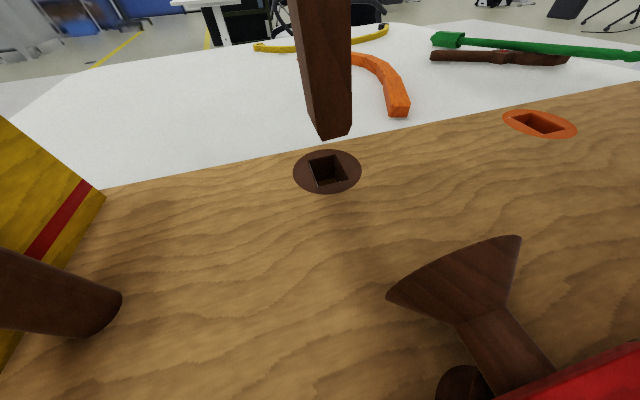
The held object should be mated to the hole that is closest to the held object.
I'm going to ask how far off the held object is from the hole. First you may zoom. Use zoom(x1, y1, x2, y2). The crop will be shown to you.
zoom(180, 0, 480, 300)
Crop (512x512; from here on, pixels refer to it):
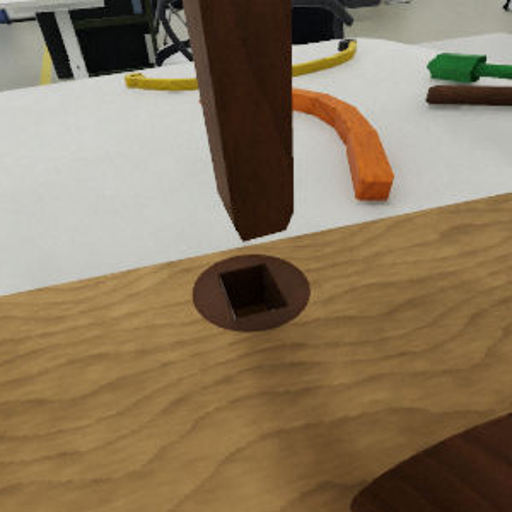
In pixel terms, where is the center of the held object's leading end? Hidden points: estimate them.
(255, 221)
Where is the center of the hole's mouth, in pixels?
(250, 288)
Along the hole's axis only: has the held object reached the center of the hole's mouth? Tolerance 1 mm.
No
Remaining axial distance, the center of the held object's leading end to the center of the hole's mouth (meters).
0.017 m
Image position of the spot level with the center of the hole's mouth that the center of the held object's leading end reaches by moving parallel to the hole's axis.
(256, 288)
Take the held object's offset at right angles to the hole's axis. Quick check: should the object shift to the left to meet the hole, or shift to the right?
It should shift to the left.
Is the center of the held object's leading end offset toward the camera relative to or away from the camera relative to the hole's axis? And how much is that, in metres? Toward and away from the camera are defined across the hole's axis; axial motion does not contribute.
0.000 m
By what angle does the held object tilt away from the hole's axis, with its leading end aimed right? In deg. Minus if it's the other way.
4
